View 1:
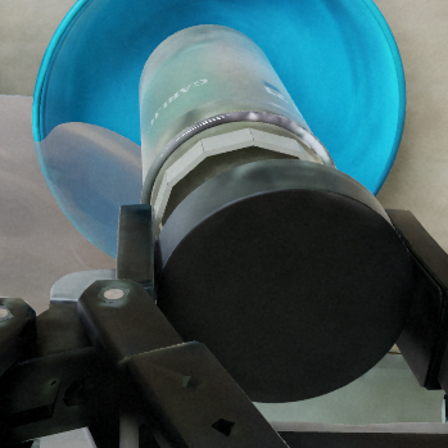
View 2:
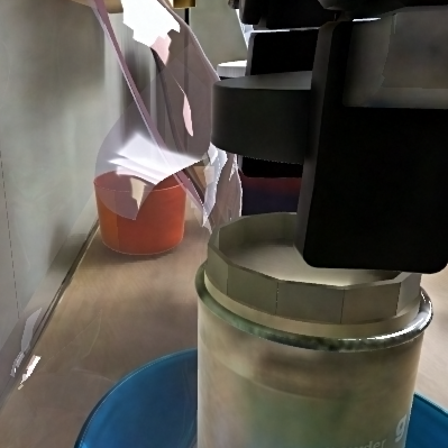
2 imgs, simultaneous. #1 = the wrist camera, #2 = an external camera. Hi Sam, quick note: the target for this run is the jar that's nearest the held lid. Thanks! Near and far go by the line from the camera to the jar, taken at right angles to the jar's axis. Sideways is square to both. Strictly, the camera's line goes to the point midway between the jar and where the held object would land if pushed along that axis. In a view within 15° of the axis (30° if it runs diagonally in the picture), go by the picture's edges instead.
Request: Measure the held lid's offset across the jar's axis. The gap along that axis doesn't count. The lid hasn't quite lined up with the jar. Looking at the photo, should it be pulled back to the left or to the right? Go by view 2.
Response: It should be pulled back to the left.
